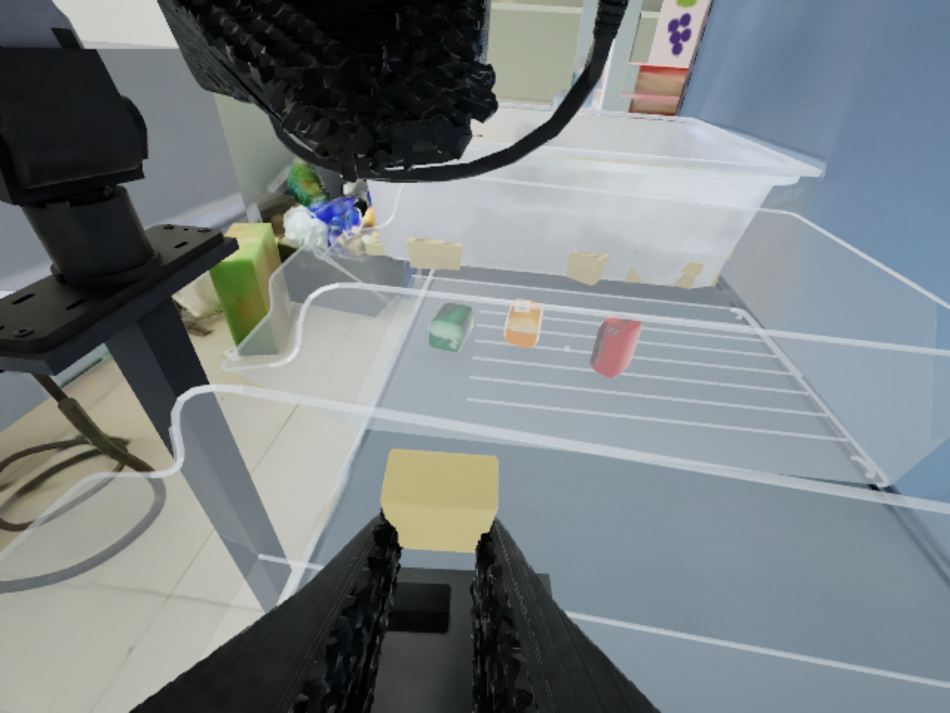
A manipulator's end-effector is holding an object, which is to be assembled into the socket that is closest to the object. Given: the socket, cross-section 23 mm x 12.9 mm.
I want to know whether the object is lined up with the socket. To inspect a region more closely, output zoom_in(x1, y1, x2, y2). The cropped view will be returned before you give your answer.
zoom_in(210, 353, 570, 713)
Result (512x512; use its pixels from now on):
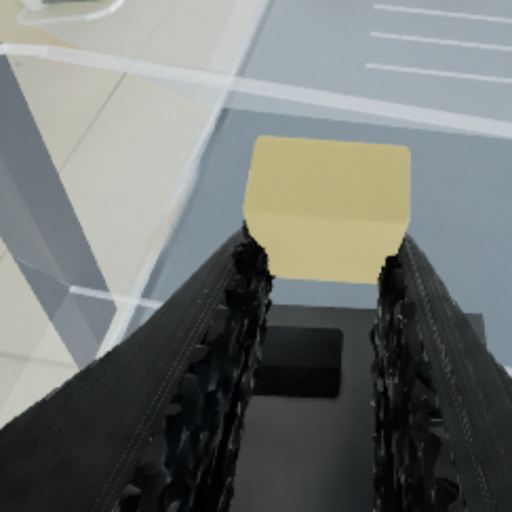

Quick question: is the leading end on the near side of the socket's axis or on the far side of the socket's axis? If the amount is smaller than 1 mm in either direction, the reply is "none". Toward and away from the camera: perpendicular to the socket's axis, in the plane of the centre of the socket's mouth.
far side

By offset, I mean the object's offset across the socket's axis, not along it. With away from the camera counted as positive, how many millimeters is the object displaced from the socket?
3 mm

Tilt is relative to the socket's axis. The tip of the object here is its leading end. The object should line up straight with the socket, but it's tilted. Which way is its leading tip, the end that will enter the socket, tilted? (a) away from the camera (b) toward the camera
a

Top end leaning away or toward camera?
toward

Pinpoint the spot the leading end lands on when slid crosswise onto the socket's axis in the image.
(275, 270)

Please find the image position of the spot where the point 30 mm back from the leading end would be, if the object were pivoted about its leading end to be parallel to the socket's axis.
(327, 130)

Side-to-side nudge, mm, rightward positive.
-9 mm

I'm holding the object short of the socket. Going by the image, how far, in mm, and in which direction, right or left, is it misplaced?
9 mm, right

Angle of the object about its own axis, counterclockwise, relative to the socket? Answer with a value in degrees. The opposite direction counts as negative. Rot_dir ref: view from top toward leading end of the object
-0.3

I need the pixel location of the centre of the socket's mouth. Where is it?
(284, 359)

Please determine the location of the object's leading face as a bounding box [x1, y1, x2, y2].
[261, 211, 389, 286]

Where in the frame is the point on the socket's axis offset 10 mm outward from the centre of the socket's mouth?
(281, 336)

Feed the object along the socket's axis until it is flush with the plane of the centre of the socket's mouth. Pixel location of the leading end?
(327, 338)

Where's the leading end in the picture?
(327, 247)

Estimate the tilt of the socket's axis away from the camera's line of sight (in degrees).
22.5°
